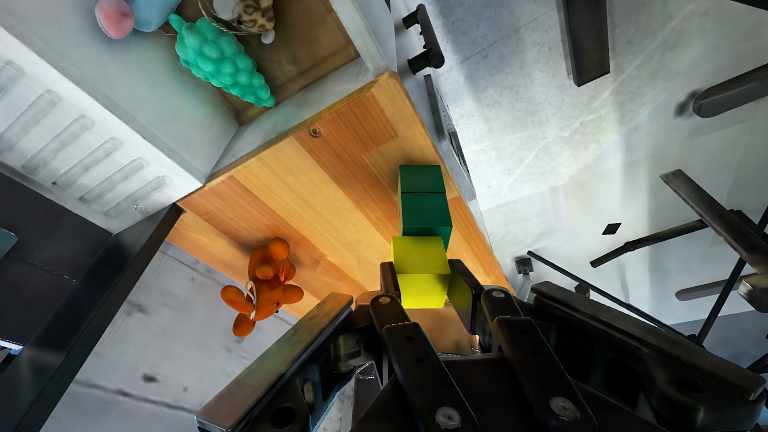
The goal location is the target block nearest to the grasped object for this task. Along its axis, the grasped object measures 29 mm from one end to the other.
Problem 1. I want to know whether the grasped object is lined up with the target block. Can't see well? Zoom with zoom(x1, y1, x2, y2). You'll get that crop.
zoom(360, 180, 470, 290)
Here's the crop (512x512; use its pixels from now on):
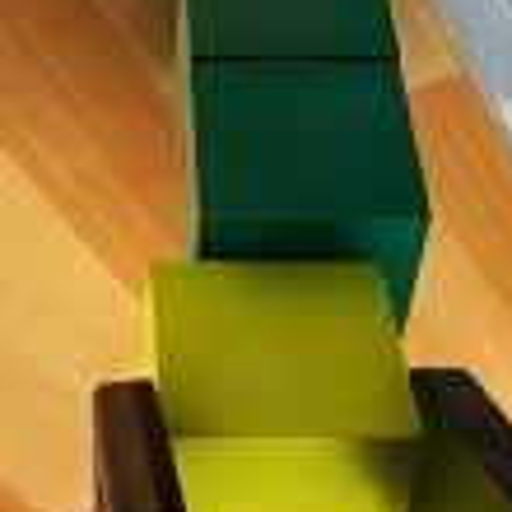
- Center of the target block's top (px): (304, 292)
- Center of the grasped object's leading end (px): (254, 343)
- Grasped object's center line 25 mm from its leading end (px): (276, 492)
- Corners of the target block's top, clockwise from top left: (198, 216), (435, 217), (400, 360), (187, 359)
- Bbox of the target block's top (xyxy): [187, 216, 435, 360]
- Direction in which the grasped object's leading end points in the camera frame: [-0.03, -0.60, 0.80]
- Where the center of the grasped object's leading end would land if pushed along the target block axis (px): (251, 317)
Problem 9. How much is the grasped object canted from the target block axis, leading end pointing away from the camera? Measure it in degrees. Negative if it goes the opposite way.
8.5
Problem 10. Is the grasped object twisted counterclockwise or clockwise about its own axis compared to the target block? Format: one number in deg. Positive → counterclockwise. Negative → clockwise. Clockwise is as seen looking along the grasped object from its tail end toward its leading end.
-1.6
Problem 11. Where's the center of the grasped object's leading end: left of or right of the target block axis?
Left
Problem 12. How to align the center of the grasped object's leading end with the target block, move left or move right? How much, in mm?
Right, 7.2 mm
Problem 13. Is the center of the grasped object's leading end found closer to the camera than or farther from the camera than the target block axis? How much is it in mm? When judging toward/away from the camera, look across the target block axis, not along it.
Farther, 4.3 mm
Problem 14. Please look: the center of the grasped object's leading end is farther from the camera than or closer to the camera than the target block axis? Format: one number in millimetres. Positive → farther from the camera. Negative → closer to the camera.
4.3
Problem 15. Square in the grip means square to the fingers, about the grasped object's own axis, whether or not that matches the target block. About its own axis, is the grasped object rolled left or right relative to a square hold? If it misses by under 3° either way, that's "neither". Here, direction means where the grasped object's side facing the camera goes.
neither
